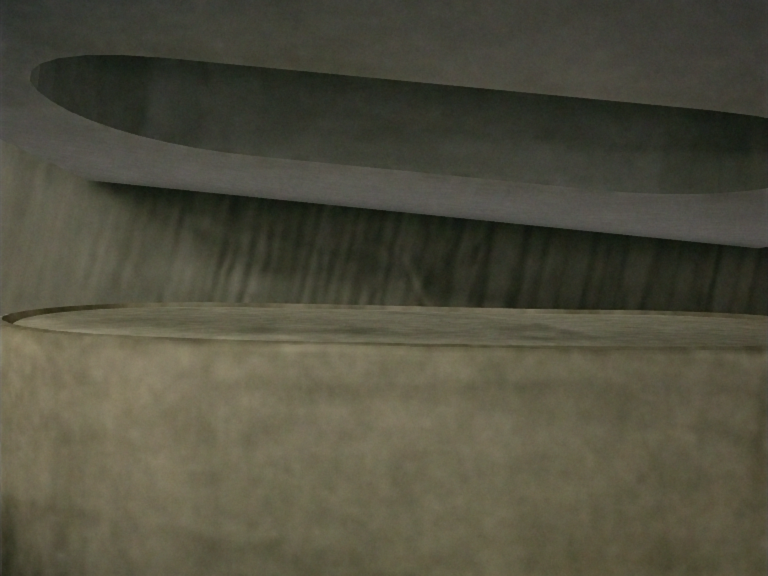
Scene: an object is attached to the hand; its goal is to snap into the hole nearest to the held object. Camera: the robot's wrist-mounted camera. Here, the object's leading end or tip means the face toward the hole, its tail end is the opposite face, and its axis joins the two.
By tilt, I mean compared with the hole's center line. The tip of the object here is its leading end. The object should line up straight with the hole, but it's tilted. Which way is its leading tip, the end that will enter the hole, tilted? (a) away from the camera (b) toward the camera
b
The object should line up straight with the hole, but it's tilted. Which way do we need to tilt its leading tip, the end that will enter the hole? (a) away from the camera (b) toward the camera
a
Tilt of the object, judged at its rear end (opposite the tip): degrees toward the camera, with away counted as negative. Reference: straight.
-6°
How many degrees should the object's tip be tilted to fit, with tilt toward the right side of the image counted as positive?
5°
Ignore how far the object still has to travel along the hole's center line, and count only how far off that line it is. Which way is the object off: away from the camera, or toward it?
toward
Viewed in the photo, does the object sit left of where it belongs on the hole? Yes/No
No
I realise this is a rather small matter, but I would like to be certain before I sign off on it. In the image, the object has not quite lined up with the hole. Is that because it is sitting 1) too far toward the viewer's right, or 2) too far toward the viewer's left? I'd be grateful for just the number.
1
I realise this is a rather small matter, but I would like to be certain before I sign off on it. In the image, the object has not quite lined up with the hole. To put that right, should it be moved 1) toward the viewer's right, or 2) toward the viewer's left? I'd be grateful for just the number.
2
